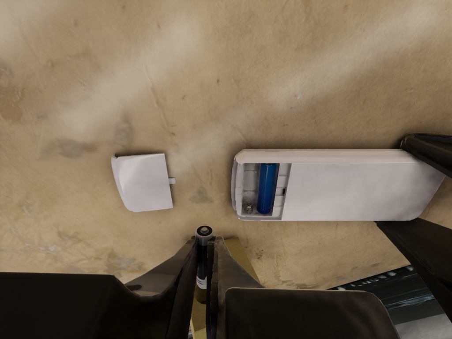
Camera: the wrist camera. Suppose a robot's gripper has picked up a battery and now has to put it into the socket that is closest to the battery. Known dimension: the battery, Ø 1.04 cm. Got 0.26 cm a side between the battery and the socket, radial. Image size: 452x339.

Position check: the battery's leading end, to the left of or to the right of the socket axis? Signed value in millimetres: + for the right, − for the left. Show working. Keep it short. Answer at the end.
Leading end at (204, 282), socket at (205, 292)
Gap along the axis ≈ 17.4 mm
Pushed straight in, it lands at (205, 296)
Its miss has a component of 0.3 px to the left
Scale that way ≈ 1.47 px/mm
Offset = 0.3 / 1.47 = 0.2 mm
Answer: -0.2
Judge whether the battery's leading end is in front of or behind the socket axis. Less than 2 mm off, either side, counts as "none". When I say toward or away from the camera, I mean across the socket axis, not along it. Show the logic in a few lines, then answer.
Leading end at (204, 282), socket at (205, 292)
Gap along the axis ≈ 17.4 mm
Pushed straight in, it lands at (205, 296)
Its miss has a component of 4.2 px toward the viewer
Scale that way ≈ 1.44 px/mm
Offset = 4.2 / 1.44 = 2.9 mm
Answer: in front
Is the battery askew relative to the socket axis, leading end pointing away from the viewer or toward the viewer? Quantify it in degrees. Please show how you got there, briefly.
If it were straight, the battery would be seen about 30° from end-on
It's seen about 39° from end-on
Its rear end leans 39 - 30 = 9° away from the viewer, so its leading end points toward the viewer
Answer: 9° toward
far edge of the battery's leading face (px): (204, 275)
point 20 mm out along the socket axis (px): (205, 275)
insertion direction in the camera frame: [-0.03, 0.82, 0.57]
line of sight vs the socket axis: 29°
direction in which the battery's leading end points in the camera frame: [-0.03, 0.89, 0.45]
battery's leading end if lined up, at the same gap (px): (205, 278)
